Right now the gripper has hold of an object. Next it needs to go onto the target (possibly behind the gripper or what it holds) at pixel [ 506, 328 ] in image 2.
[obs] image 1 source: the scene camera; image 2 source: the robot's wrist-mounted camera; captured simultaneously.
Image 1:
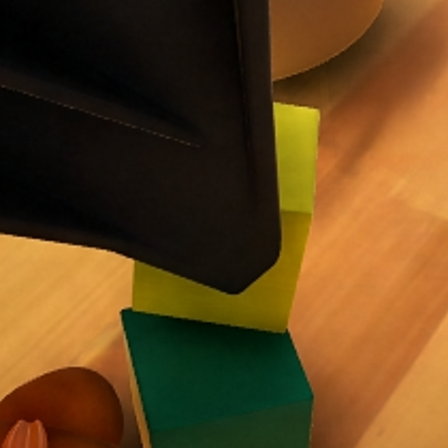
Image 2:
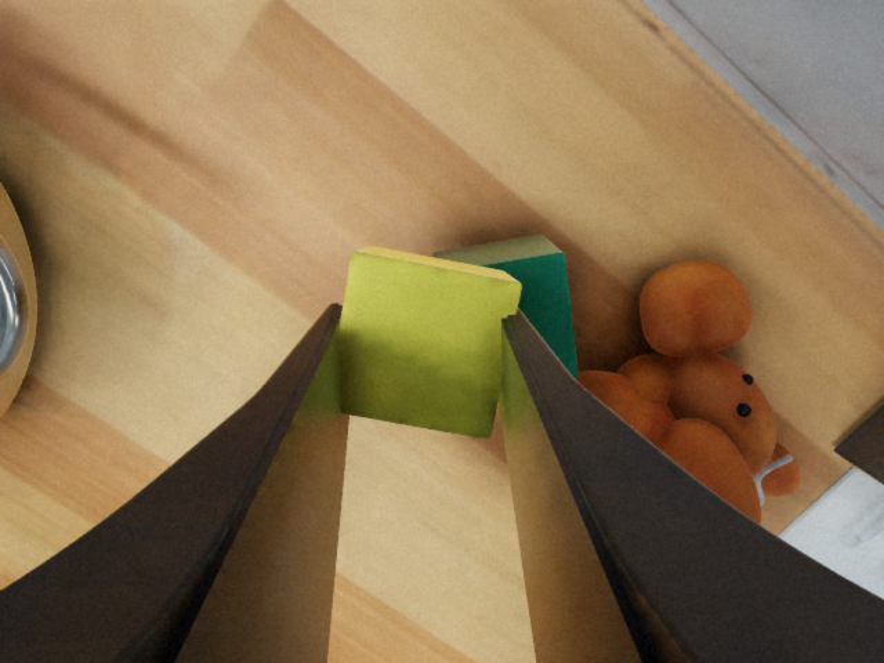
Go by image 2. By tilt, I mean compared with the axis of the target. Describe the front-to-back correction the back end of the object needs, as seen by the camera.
Leaning away from the camera
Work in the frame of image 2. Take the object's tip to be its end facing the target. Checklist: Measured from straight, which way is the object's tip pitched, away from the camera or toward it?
The tip is pitched 7.0° away from the camera.
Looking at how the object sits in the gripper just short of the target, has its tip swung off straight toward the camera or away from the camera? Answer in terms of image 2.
Its tip has swung 7.0° away from the camera.
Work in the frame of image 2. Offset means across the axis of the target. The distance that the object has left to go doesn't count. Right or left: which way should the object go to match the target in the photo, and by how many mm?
Right, 17.2 mm
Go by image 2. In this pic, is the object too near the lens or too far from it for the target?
Too near
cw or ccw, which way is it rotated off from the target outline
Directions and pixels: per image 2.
cw
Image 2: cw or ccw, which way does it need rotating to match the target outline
ccw
